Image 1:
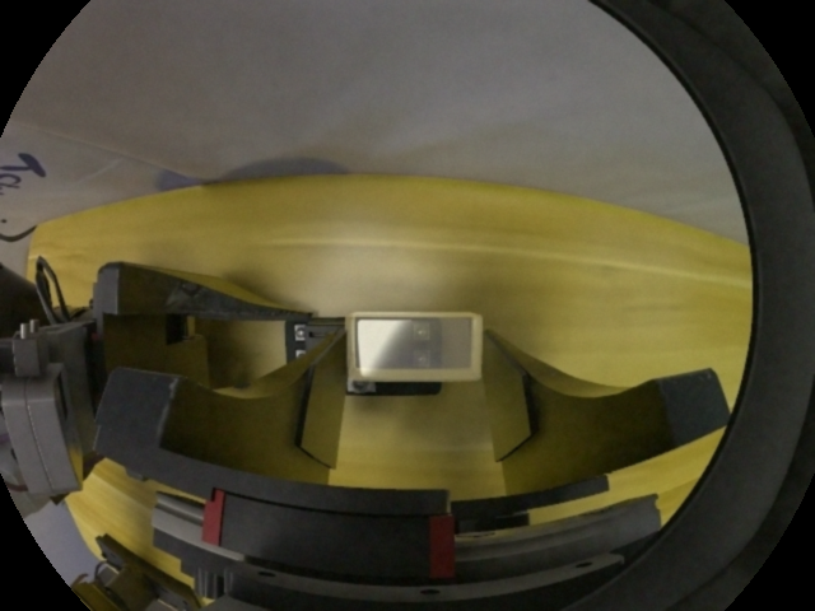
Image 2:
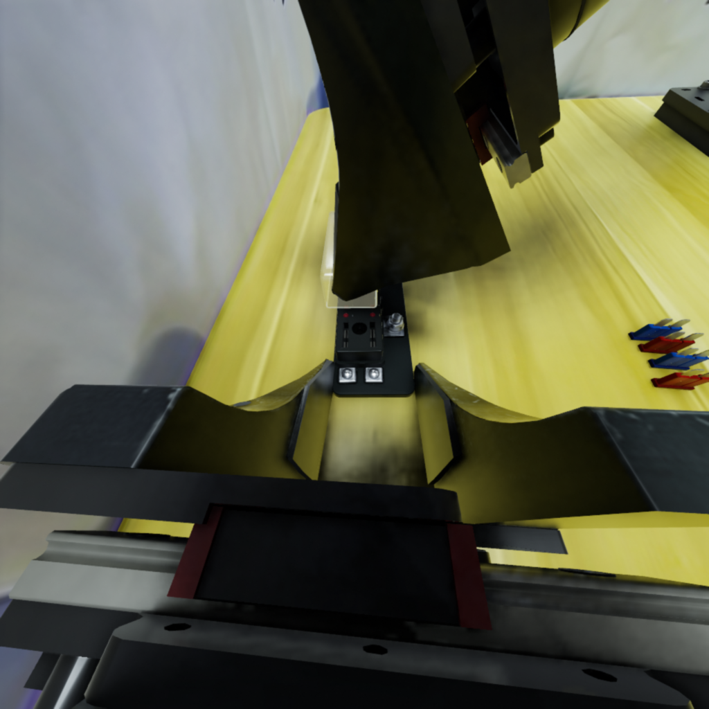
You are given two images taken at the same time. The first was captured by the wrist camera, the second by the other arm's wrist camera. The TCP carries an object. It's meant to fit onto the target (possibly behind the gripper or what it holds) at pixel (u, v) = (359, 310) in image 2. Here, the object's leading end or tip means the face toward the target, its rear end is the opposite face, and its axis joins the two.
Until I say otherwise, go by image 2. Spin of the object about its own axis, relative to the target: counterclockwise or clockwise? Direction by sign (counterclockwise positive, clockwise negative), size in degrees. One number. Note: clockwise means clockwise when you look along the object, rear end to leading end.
-1

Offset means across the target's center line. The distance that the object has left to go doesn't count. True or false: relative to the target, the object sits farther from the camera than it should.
True

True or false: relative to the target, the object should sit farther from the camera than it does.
False

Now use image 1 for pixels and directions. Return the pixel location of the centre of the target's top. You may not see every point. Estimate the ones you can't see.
[355, 349]

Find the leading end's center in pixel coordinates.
[413, 341]

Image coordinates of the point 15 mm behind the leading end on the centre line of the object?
[413, 346]

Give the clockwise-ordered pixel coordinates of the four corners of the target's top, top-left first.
[302, 324], [410, 323], [410, 374], [305, 372]

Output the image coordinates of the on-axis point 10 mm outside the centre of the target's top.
[352, 352]

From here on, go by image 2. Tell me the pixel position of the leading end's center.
[352, 271]

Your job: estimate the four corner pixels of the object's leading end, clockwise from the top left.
[333, 241], [375, 240], [377, 307], [325, 308]

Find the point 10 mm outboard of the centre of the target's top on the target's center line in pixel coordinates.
[358, 299]

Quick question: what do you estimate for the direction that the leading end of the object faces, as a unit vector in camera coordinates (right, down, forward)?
[0.05, 0.49, 0.87]

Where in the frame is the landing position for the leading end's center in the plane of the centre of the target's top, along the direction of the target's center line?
[353, 274]

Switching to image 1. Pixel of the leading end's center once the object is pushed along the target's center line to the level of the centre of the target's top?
[413, 341]
